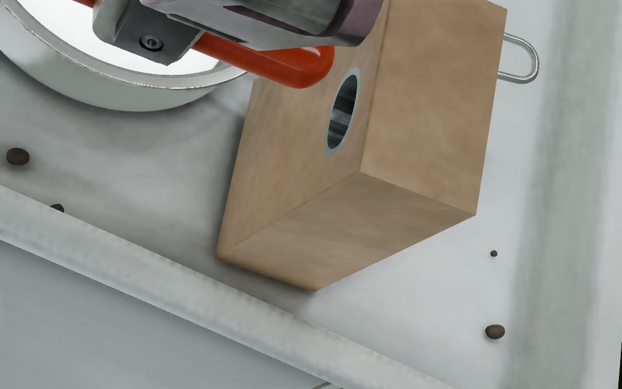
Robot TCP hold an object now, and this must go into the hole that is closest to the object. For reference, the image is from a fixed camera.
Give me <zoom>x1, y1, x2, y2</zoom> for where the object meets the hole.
<zoom>240, 0, 510, 270</zoom>
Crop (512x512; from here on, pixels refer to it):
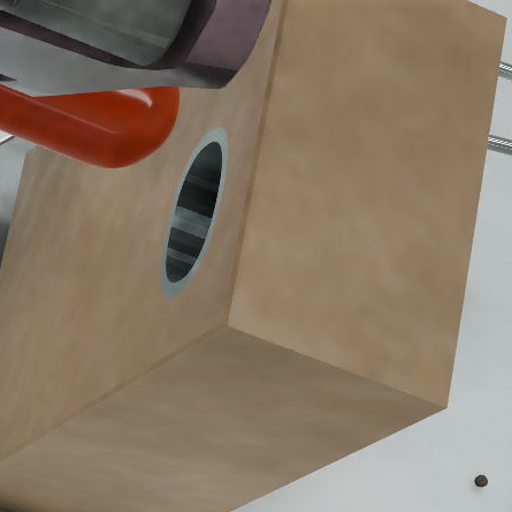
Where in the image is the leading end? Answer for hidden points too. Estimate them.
[172, 119]
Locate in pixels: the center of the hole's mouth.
[193, 211]
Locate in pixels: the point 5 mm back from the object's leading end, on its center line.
[136, 105]
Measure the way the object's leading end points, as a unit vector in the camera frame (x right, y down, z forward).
[0.89, 0.31, 0.34]
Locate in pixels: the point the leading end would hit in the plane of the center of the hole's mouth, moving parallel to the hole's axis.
[237, 145]
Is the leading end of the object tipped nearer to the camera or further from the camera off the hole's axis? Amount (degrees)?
0 deg
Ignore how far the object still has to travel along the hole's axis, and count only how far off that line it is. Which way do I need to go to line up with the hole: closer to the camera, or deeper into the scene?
Deeper into the scene.
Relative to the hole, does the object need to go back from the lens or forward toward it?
Back from the lens, 5.8 mm.
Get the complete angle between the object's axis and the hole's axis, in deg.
1 deg
